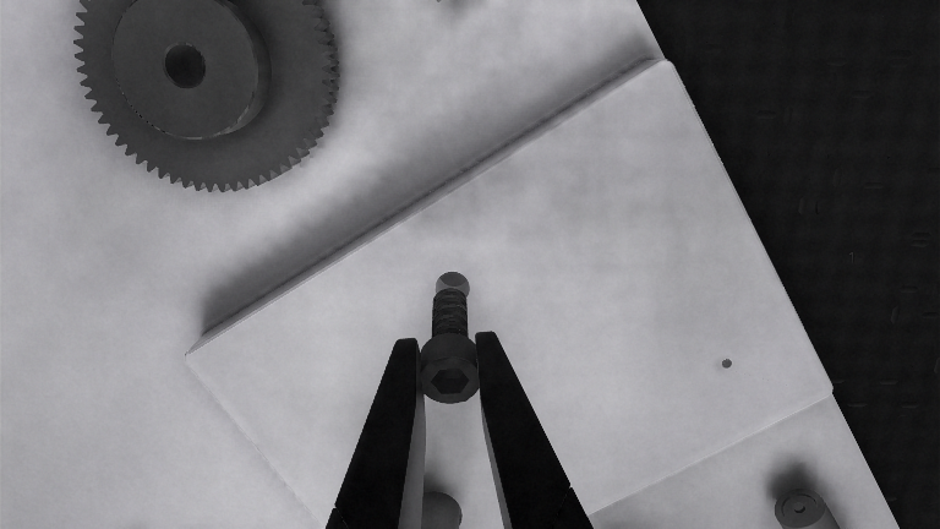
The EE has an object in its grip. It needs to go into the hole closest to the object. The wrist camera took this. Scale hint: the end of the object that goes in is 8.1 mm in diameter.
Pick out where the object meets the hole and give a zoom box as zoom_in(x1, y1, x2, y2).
zoom_in(330, 250, 540, 460)
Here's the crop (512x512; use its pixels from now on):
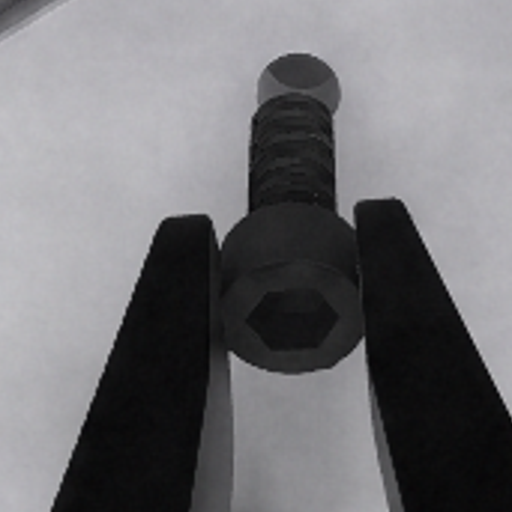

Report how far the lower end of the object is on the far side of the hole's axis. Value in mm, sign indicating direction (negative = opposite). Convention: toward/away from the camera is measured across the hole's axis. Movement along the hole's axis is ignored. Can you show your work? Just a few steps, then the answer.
Leading end at (292, 124), hole at (298, 92)
Gap along the axis ≈ 15.7 mm
Pushed straight in, it lands at (297, 73)
Its miss has a component of 19.1 px closer to the camera
Scale that way ≈ 8.65 px/mm
Offset = 19.1 / 8.65 = 2.2 mm
Answer: -2.2

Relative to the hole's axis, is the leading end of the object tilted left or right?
Left

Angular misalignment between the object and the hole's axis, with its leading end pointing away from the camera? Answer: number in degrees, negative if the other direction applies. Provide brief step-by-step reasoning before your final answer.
Leading end at (292, 124)
20 mm back along its center line: (292, 256)
If it were straight, that would be at (283, 206)
The difference has a component of 51.4 px farther from the camera
At about 10.52 px/mm, that's 51.4 / 10.52 = 4.9 mm
Its tail end leans asin(4.9 / 20) = 14° that way, so its leading end points closer to the camera
Answer: -14

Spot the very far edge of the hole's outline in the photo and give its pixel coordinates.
(294, 131)

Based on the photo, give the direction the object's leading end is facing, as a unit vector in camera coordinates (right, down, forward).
[-0.03, -0.53, 0.85]
